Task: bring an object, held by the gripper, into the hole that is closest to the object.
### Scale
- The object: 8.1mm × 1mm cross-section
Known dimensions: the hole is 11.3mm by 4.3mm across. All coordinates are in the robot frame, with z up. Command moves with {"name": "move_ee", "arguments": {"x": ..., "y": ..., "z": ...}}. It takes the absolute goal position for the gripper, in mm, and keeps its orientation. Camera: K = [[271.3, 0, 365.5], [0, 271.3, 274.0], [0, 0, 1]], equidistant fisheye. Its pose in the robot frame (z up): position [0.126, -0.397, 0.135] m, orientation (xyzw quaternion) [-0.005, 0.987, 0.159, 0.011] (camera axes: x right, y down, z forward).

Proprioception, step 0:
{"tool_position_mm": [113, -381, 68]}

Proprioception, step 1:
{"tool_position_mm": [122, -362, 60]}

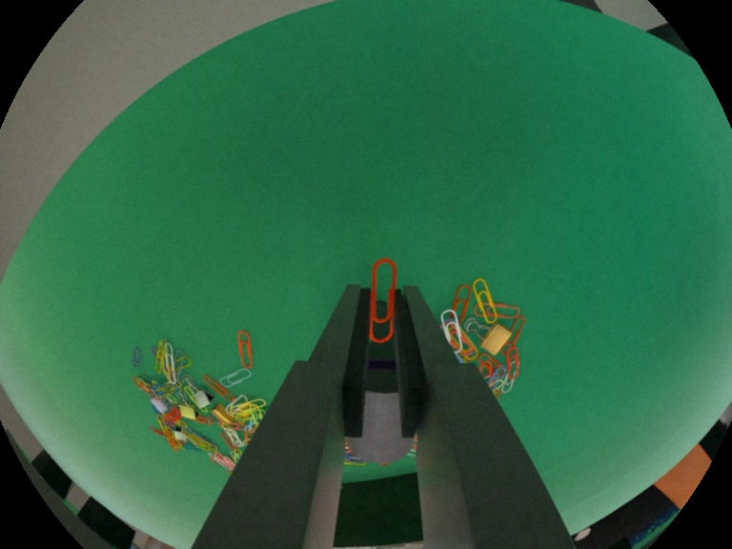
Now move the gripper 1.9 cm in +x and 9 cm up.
{"name": "move_ee", "arguments": {"x": 141, "y": -362, "z": 150}}
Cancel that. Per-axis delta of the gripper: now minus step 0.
[9, 19, -8]
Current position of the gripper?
[122, -362, 60]
